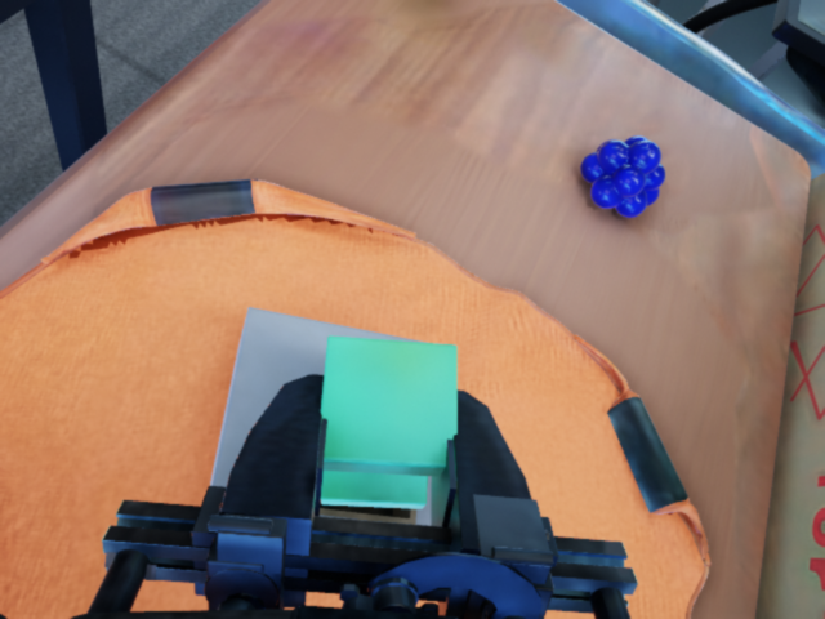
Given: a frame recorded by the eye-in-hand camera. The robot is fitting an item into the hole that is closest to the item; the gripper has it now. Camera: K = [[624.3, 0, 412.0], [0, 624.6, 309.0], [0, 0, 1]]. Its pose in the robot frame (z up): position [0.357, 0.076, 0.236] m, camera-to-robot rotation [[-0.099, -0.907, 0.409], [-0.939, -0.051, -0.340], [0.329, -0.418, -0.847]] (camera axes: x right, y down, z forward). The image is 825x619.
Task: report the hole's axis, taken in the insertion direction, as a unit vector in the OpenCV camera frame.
[-0.33, 0.42, 0.85]

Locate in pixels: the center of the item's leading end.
(374, 458)

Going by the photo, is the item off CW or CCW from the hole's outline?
It's off 2° CCW.

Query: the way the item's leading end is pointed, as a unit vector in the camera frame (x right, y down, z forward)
[-0.11, 0.43, 0.89]

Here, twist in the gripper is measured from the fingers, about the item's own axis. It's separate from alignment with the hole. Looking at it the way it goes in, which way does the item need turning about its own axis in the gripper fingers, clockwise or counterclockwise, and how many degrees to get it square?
2° clockwise

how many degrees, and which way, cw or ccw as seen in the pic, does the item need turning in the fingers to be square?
2° cw

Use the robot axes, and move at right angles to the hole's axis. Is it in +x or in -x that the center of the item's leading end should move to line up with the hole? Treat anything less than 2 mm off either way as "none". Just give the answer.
none

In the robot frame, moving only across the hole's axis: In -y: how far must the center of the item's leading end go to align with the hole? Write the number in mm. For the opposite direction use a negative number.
0.1

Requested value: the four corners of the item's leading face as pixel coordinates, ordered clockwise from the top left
(329, 409), (424, 415), (422, 509), (321, 504)

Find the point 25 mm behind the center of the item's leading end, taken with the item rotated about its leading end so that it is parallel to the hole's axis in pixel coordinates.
(400, 438)

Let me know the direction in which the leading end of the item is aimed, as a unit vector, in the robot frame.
[-0.02, -0.22, -0.98]

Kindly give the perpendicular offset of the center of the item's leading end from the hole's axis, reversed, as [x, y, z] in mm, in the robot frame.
[-0.2, -0.1, 0.0]

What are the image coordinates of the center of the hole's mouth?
(367, 465)

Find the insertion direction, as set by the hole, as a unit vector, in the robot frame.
[0.00, 0.00, -1.00]

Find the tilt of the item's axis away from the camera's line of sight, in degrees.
13

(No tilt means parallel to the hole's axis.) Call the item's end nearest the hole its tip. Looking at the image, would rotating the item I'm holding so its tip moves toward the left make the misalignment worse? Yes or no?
No

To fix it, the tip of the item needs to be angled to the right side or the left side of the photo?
It needs to be angled to the left side.

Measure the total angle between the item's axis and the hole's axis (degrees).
13
